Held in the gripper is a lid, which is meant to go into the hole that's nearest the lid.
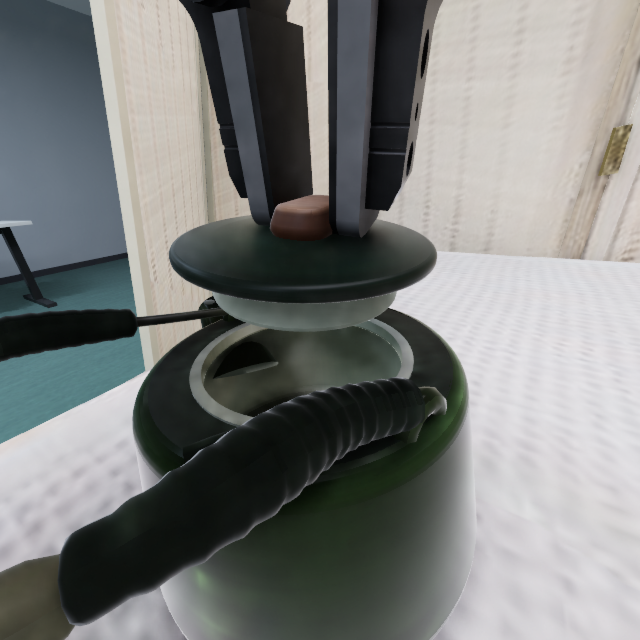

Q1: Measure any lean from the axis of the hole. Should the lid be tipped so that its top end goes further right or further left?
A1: left
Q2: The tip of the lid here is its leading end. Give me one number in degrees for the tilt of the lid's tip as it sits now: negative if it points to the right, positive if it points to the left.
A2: +4.0°
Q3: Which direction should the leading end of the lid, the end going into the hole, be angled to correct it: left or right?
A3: right
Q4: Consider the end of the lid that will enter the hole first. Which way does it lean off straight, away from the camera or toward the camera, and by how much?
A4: Away from the camera, 6.5°
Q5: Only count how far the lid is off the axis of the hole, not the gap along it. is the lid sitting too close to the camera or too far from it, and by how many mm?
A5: too far from the camera, 3.9 mm
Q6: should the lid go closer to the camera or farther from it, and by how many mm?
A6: closer to the camera, 3.9 mm
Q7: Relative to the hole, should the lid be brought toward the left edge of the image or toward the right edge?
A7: It should be brought toward the left edge.
